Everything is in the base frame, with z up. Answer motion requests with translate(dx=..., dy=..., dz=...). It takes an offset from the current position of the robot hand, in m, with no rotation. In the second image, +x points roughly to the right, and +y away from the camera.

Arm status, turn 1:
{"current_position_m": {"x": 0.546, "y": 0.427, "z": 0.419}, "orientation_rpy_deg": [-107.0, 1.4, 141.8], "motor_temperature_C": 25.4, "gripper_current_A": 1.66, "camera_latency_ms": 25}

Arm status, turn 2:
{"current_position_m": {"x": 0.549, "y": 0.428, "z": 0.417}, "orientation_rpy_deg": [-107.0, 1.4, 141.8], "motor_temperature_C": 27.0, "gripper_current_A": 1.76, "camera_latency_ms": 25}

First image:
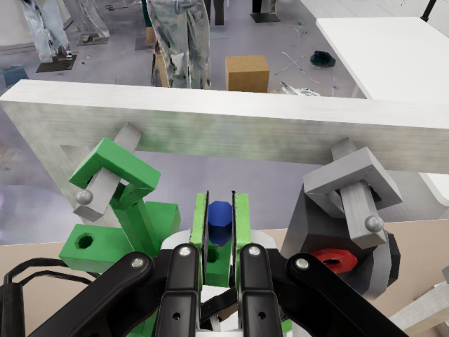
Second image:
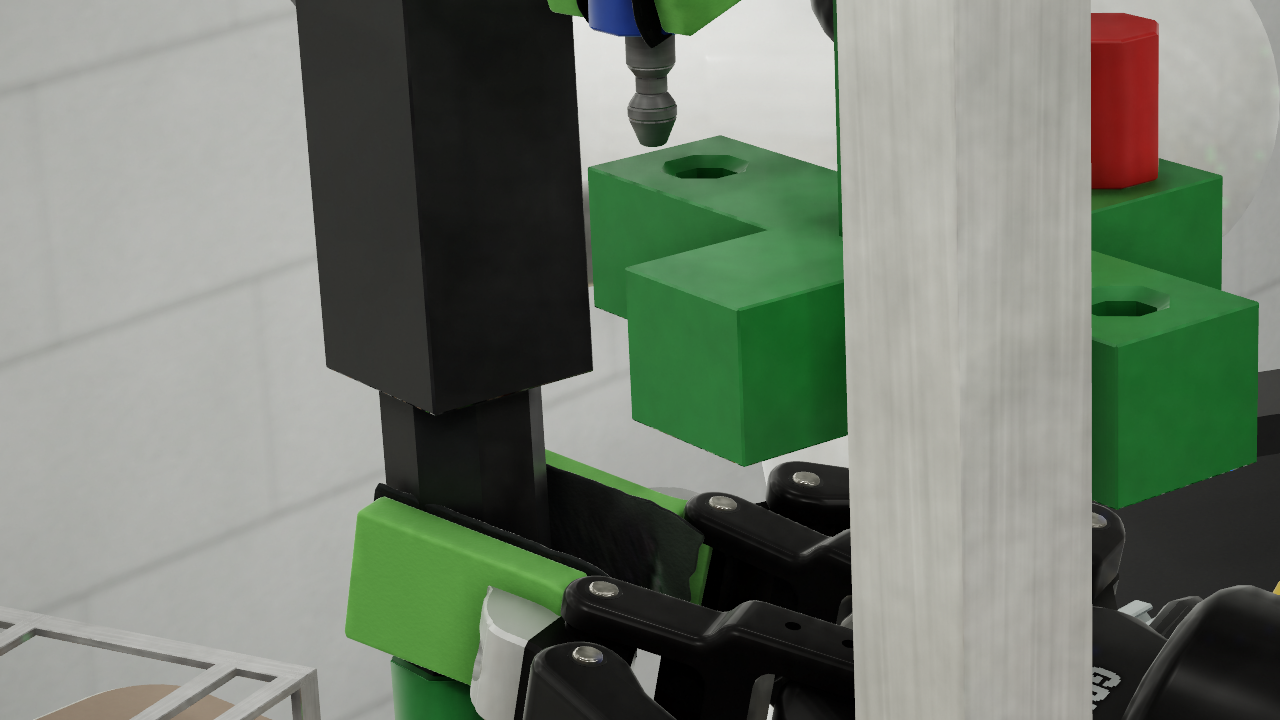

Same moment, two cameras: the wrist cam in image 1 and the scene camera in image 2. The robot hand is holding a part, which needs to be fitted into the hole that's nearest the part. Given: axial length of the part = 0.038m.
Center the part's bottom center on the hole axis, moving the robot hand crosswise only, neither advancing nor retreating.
translate(dx=0.007, dy=0.000, dz=0.000)

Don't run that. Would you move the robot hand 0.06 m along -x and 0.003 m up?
translate(dx=-0.060, dy=0.000, dz=0.003)

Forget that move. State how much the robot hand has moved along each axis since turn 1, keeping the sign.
{"x": 0.003, "y": 0.001, "z": -0.002}
